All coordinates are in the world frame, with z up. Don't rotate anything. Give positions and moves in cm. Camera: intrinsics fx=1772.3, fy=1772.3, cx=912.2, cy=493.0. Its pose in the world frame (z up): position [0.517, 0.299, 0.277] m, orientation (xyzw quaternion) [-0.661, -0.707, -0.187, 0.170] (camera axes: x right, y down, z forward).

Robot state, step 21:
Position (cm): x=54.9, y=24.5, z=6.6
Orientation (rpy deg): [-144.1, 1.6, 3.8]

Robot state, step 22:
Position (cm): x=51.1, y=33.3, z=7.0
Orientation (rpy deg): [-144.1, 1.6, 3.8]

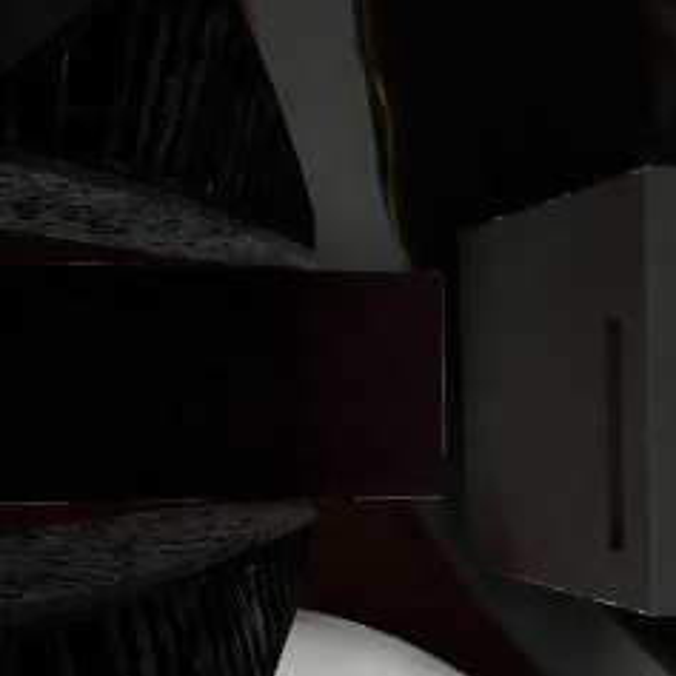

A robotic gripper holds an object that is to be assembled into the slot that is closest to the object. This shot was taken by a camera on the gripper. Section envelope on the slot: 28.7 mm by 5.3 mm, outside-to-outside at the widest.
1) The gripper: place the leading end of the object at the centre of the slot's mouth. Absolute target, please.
x=51.5, y=35.5, z=6.7
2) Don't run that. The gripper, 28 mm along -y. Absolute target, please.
x=51.1, y=30.5, z=7.0
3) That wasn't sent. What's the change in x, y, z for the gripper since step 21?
x=-3.8, y=8.8, z=0.4
